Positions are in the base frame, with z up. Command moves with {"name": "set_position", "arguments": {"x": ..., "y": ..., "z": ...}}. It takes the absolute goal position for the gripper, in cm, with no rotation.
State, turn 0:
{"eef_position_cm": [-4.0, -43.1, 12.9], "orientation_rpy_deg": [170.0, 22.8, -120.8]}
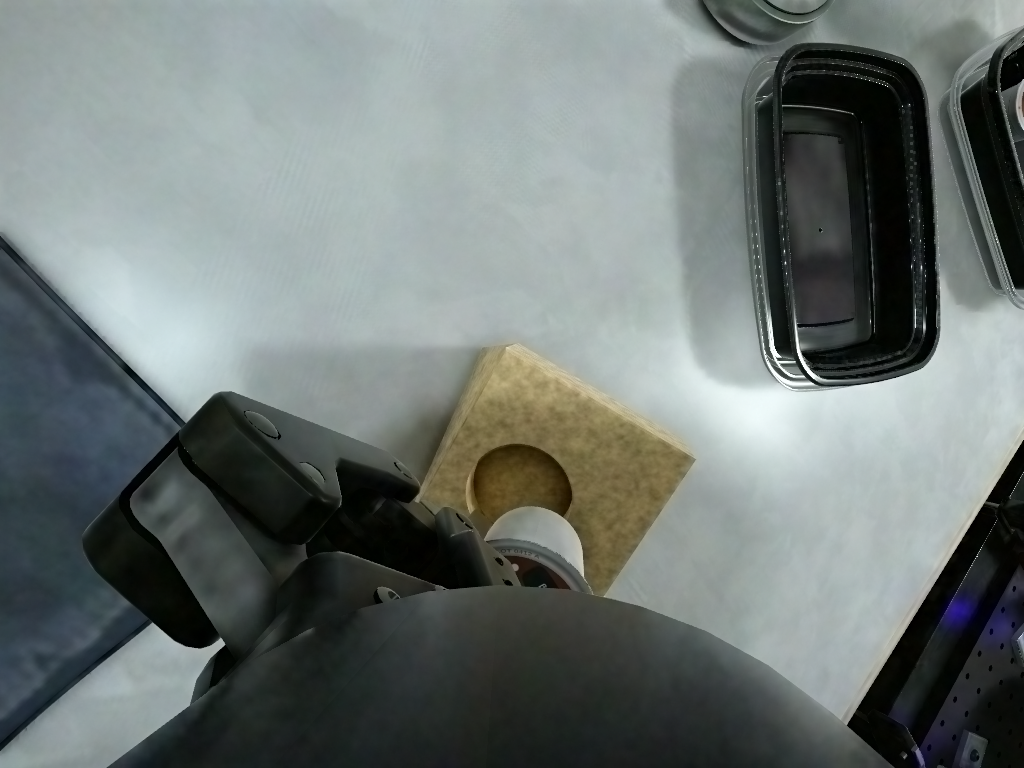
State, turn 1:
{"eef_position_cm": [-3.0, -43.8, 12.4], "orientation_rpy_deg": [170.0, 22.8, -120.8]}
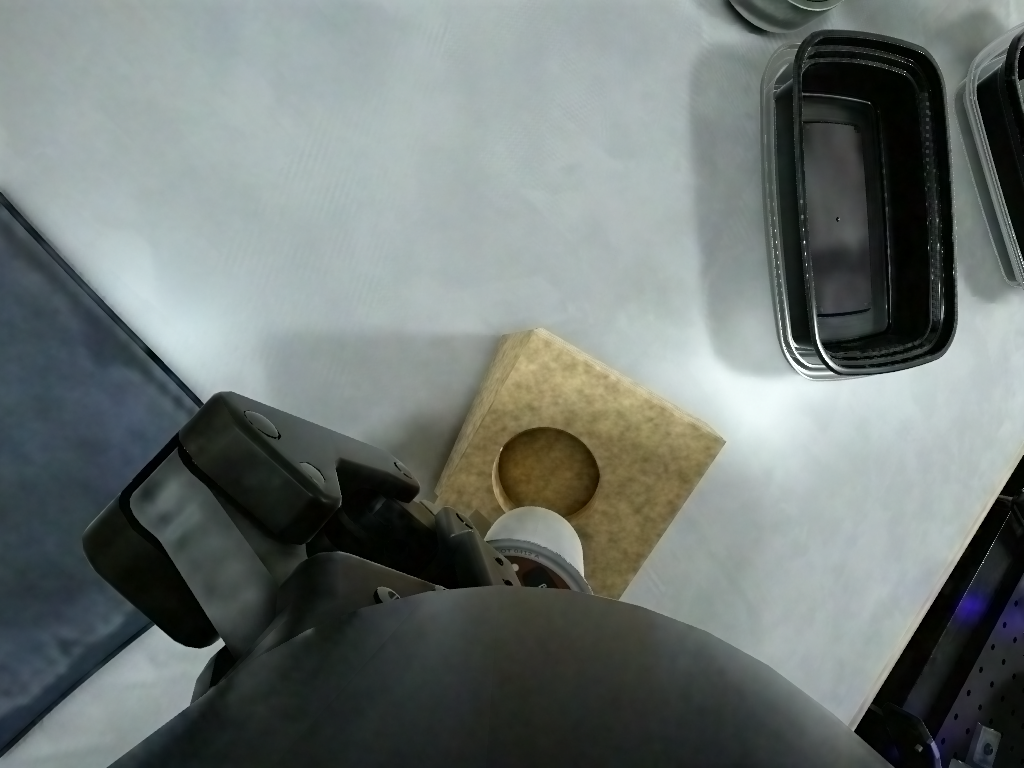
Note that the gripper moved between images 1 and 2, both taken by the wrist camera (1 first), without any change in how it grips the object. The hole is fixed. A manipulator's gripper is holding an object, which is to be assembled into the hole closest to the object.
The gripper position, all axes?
[-3.0, -43.8, 12.4]
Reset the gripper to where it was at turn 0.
{"name": "set_position", "arguments": {"x": -4.0, "y": -43.1, "z": 12.9}}
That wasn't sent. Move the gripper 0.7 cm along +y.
{"name": "set_position", "arguments": {"x": -3.0, "y": -43.1, "z": 12.4}}
